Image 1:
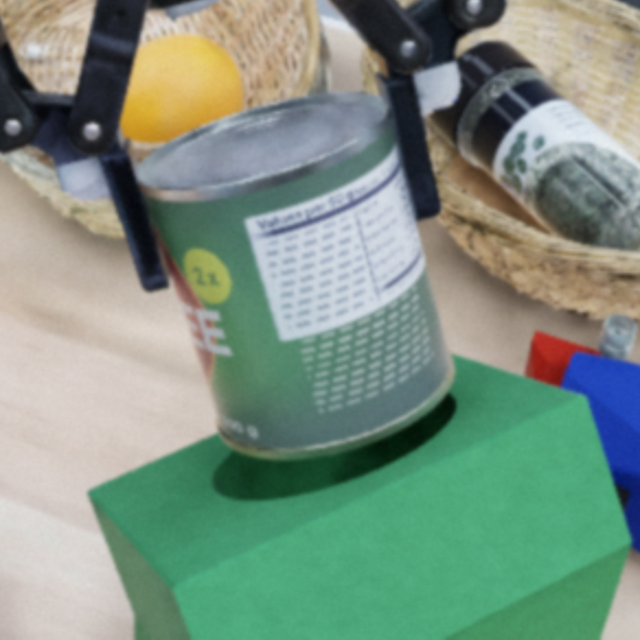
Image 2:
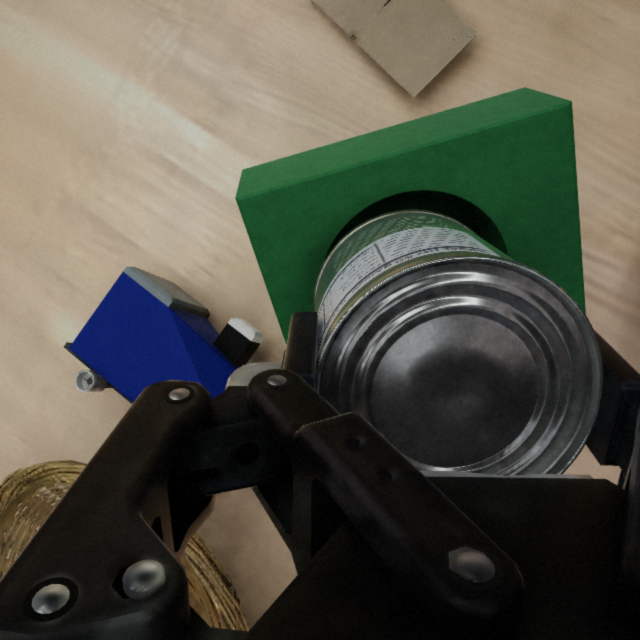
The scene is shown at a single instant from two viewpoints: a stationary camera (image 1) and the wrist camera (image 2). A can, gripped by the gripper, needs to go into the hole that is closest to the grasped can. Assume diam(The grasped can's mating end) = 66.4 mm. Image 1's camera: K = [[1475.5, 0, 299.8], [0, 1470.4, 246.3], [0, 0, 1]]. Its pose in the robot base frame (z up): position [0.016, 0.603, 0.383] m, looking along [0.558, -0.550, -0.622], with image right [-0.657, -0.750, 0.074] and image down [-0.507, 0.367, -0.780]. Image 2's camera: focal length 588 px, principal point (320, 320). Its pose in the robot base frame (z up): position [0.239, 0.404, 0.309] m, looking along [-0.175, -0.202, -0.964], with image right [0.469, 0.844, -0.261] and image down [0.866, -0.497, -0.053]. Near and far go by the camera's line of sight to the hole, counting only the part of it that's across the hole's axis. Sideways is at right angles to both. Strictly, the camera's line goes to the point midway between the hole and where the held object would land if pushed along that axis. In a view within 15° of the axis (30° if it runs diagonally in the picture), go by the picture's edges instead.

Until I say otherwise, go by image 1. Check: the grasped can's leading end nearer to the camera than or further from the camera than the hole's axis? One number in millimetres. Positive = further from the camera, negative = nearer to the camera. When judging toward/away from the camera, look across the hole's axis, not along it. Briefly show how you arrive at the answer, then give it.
Image 1: leading end at (335, 396), hole at (333, 440)
Image 2: leading end at (407, 304), hole at (415, 284)
Let g be the gap along the axis, d the offset away from image 1's camera, and s the offset to the right in image 1
s ≈ 4.6 mm
In image 1 it looks 11.0 mm out along the axis: 0.95 g + 0.31 d = 11.0
In image 2 it looks 5.1 mm out along the axis: 0.45 g + 0.78 d - 0.43 s = 5.1
Solving: g = 10.6 mm, d = 2.9 mm
=> +2.9
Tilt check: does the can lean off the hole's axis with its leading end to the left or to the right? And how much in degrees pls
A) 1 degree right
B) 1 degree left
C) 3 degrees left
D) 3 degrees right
C
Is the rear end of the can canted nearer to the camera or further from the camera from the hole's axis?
nearer
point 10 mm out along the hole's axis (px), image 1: (321, 406)
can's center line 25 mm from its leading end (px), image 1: (312, 314)
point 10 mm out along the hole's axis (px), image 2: (420, 295)
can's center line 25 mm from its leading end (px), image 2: (419, 327)
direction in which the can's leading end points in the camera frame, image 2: [-0.01, -0.32, 0.95]
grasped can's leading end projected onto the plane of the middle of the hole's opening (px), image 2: (402, 291)
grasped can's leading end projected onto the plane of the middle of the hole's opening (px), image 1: (348, 431)
